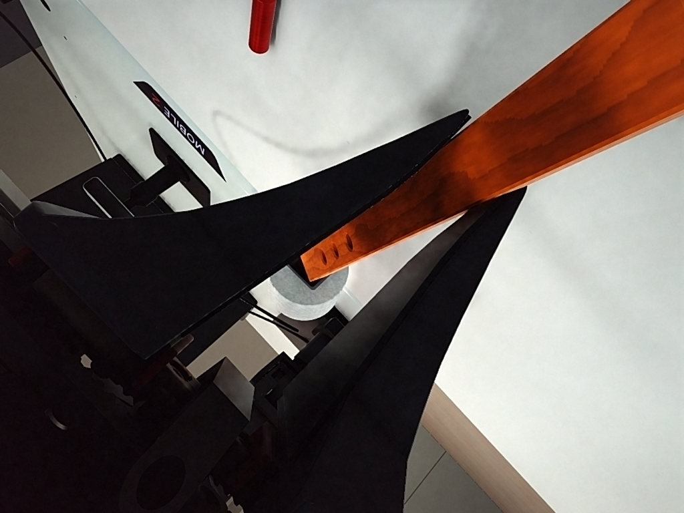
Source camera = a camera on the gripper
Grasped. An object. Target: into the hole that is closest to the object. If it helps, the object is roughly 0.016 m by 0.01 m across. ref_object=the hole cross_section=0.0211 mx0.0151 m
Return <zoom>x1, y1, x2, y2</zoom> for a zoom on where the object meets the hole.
<zoom>260, 200, 380, 320</zoom>
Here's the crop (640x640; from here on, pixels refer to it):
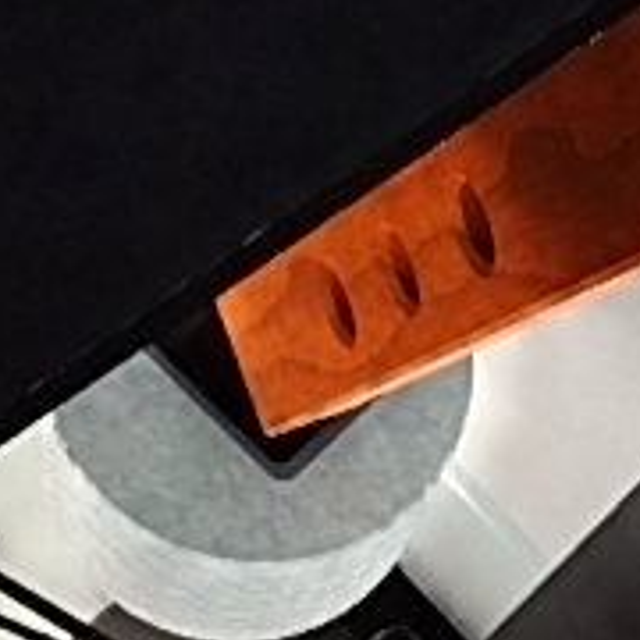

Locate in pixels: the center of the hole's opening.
(259, 354)

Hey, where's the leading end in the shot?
(282, 351)

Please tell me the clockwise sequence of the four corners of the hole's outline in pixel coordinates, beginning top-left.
(141, 333), (240, 243), (377, 376), (279, 469)

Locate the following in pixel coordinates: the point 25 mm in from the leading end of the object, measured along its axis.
(340, 316)

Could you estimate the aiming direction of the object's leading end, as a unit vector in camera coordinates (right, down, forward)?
[-0.28, 0.15, 0.95]

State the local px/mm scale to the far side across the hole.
8.7

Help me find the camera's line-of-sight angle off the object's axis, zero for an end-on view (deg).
15

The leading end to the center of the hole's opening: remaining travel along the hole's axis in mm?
8 mm

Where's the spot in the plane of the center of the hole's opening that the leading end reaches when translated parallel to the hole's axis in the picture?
(275, 376)

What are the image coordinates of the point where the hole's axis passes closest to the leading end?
(266, 329)

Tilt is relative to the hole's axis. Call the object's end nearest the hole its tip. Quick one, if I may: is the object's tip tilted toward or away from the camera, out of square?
Away

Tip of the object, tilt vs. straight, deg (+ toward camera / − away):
-9°

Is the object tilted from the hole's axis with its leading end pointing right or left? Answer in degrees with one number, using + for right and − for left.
-10

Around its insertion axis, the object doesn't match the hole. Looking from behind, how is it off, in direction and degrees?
Clockwise by 23°

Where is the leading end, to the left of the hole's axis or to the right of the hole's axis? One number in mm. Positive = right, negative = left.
2

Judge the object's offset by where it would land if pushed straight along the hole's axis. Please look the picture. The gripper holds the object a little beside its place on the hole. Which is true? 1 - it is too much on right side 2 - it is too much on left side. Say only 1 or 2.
1

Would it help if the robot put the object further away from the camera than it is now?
Yes

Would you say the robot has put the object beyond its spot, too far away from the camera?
No
